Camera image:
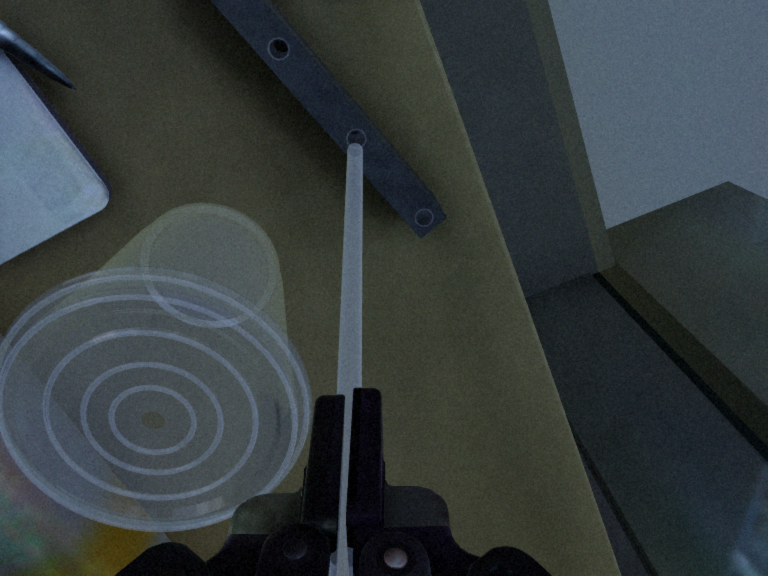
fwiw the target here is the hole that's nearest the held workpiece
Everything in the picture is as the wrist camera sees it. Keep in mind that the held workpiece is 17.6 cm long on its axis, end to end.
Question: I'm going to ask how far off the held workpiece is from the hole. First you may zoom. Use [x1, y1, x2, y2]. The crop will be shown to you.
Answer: [310, 110, 410, 210]
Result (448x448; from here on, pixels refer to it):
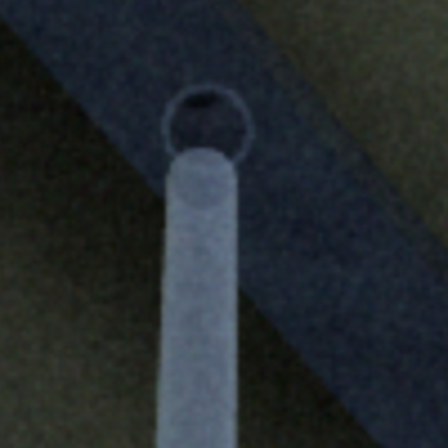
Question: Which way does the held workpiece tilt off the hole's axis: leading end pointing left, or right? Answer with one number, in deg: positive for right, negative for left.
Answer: 4
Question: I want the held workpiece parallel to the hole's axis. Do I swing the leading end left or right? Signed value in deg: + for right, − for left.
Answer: -4
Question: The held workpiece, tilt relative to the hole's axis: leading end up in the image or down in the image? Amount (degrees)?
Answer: 14° up
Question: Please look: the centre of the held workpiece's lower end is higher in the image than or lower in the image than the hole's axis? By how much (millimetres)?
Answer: 3.7 mm lower
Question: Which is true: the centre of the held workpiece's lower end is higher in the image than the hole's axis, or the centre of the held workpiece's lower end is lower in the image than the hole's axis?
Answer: Lower
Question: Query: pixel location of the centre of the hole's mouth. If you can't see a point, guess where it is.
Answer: (207, 129)
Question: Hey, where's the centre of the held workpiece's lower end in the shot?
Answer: (202, 178)
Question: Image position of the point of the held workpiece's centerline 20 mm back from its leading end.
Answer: (199, 295)
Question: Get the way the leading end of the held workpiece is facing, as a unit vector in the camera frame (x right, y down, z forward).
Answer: [-0.02, -0.64, 0.77]
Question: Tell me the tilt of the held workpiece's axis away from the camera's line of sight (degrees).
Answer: 28
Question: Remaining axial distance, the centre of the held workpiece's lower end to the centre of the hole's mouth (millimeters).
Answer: Can't tell exactly from nearly end-on: about 0 to 20 mm. A look from the side would help.
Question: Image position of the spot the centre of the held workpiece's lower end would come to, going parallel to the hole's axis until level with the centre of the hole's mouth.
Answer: (200, 172)
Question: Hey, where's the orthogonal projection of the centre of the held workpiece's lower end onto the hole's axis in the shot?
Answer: (209, 135)
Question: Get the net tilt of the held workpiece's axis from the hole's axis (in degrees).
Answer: 15
